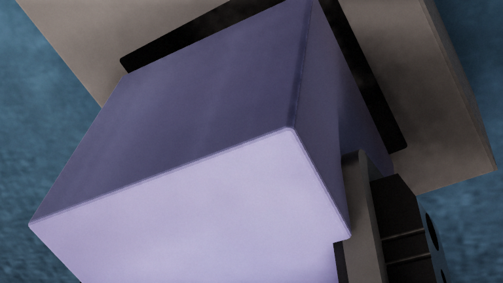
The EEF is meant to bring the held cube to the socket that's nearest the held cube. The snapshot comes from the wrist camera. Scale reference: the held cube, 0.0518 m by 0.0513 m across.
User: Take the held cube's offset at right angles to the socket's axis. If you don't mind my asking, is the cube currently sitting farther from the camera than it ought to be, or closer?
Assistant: farther

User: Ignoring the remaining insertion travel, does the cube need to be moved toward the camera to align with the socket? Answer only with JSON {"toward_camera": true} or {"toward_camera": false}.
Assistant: {"toward_camera": true}

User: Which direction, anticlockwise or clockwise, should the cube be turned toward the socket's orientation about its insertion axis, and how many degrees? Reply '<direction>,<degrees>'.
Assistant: anticlockwise,2
